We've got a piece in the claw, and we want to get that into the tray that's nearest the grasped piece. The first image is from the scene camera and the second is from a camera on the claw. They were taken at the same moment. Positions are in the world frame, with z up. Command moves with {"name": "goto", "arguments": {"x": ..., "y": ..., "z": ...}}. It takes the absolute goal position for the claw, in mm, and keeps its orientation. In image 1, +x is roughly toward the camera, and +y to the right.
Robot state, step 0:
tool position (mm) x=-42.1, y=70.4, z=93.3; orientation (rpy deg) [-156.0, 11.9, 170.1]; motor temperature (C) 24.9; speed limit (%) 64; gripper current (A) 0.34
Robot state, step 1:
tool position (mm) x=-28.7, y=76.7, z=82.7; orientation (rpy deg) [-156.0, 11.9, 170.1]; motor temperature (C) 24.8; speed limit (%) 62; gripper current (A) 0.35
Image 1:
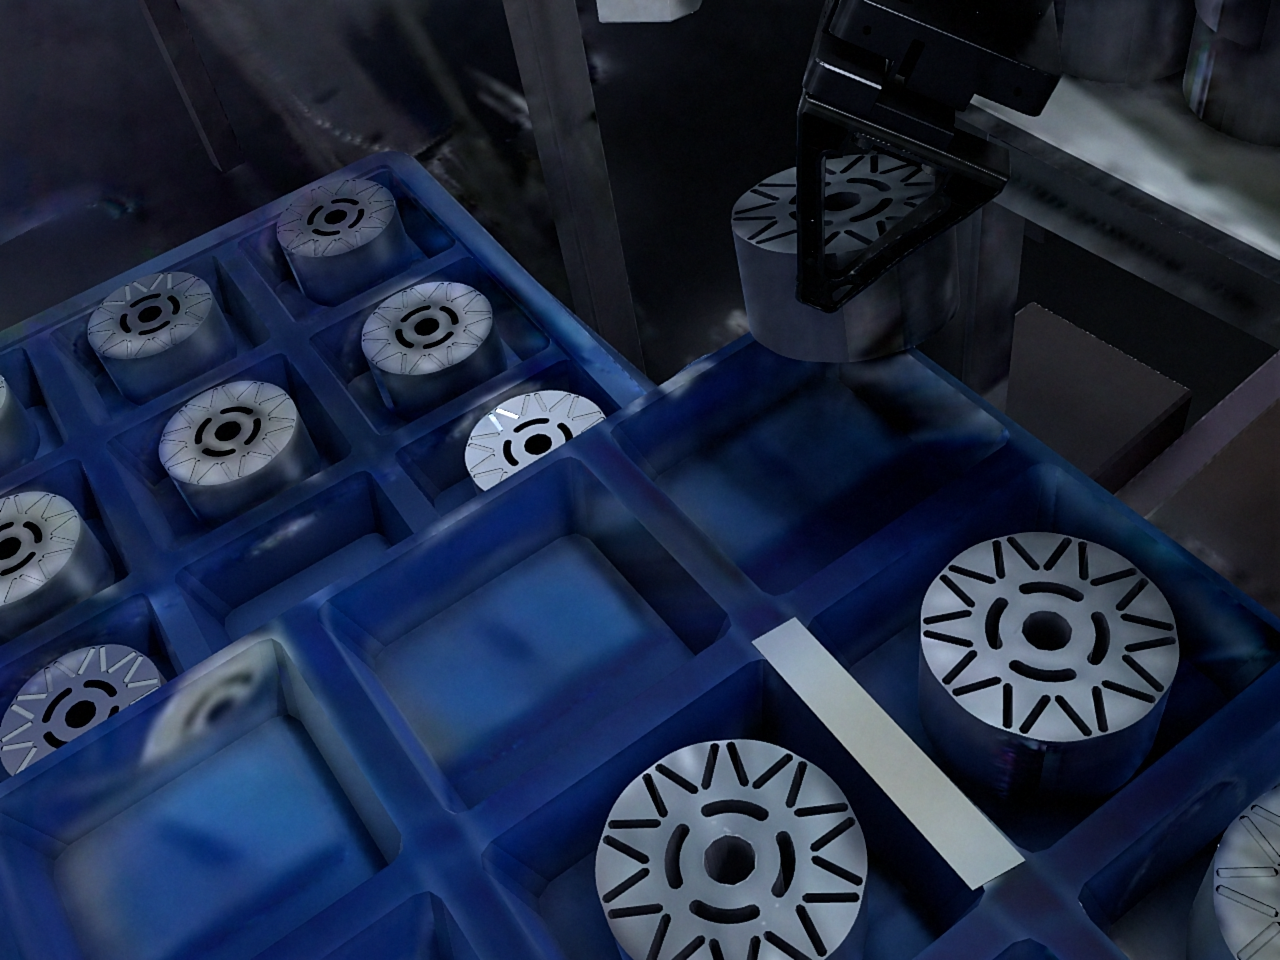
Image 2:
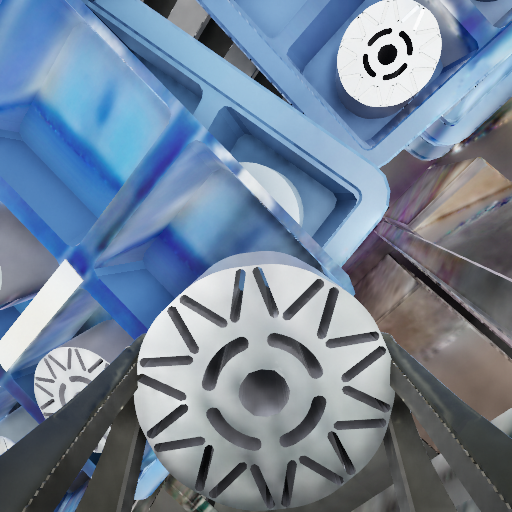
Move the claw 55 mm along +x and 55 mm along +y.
{"name": "goto", "arguments": {"x": 26.3, "y": 131.7, "z": 82.7}}

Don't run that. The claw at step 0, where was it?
x=-42.1, y=70.4, z=93.3
